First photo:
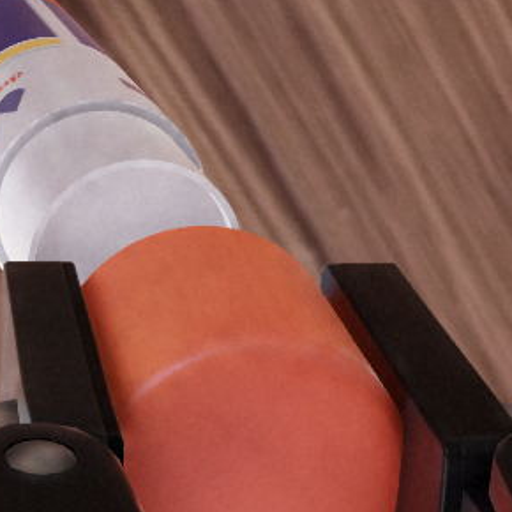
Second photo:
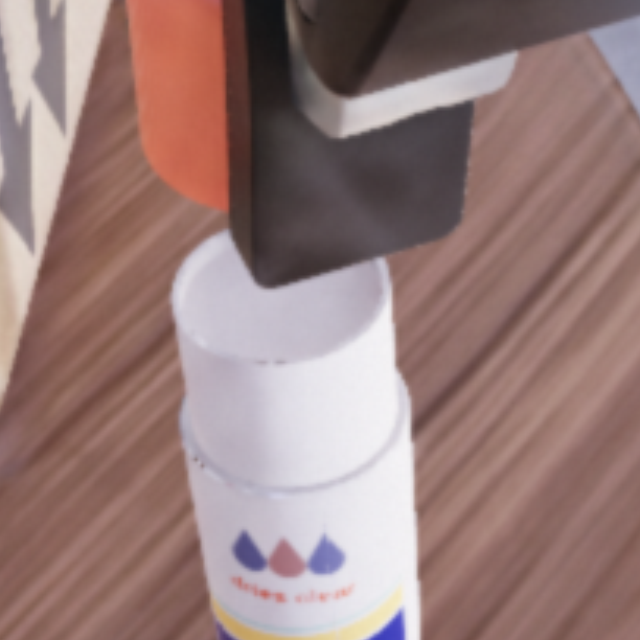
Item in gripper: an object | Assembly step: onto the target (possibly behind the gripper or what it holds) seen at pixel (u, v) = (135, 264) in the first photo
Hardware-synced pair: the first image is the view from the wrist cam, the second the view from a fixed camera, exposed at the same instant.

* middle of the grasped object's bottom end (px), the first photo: (194, 354)
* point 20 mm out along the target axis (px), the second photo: (264, 140)
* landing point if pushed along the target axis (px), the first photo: (141, 276)
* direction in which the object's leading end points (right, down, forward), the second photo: [0.05, 0.62, 0.78]

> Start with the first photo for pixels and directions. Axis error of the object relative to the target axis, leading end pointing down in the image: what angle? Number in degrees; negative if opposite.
-1

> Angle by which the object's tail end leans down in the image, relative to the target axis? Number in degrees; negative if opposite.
1
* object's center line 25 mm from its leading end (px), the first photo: (253, 482)
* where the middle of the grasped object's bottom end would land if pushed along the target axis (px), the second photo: (290, 279)

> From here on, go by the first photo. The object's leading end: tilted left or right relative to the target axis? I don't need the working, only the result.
right

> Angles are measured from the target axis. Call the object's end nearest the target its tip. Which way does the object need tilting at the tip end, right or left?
Left

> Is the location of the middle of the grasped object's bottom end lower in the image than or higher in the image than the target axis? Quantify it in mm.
lower, 1.4 mm

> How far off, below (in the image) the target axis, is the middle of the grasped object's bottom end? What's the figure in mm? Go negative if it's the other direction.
1.4
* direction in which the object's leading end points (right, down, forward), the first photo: [-0.01, -0.32, 0.95]
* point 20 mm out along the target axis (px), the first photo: (185, 336)
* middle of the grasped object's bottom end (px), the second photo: (273, 124)
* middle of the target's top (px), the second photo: (280, 287)
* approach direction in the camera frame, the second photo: [0.10, 0.66, 0.74]

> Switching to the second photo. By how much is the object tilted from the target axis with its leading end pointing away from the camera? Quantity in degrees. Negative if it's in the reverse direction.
4

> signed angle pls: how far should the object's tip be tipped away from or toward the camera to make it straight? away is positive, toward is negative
-4°
